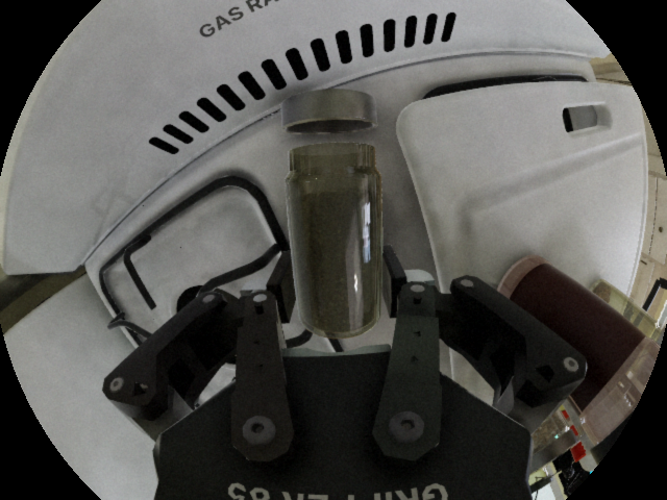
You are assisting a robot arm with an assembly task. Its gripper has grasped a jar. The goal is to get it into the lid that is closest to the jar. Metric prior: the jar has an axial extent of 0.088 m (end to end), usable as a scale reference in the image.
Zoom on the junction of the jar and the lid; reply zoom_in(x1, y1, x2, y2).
zoom_in(140, 90, 470, 420)
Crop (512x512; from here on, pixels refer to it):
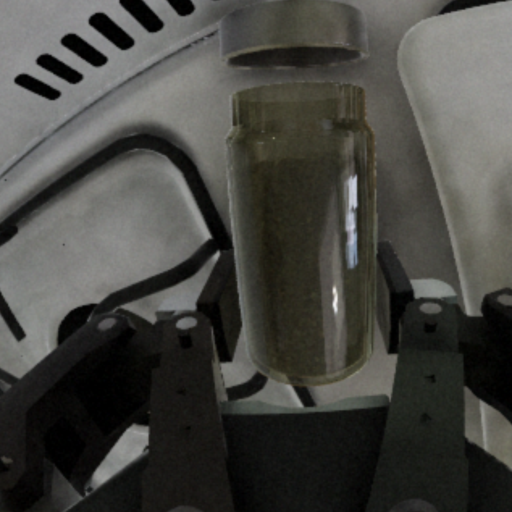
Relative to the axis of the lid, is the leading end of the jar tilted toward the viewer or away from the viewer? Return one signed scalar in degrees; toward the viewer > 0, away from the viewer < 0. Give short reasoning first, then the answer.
Leading end at x=297, y=92
50 mm back along its center line: x=305, y=253
If it were straight, that would be at x=305, y=248
The difference has a component of 5.2 px toward the viewer
At about 1.12 px/mm, that's 5.2 / 1.12 = 4.6 mm
Its rear end leans asin(4.6 / 50) = 5° that way, so its leading end points away from the viewer
Answer: -5
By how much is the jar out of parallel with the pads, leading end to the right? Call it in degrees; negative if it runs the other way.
+1
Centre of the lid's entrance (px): x=294, y=58
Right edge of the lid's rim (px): x=360, y=57
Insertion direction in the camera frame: [-0.06, -0.93, -0.36]
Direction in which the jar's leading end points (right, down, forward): [-0.05, -0.96, -0.27]
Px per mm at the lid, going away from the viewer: 0.5
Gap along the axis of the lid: 11.1 mm
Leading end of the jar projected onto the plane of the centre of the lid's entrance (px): x=295, y=57
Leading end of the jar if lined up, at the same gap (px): x=296, y=93
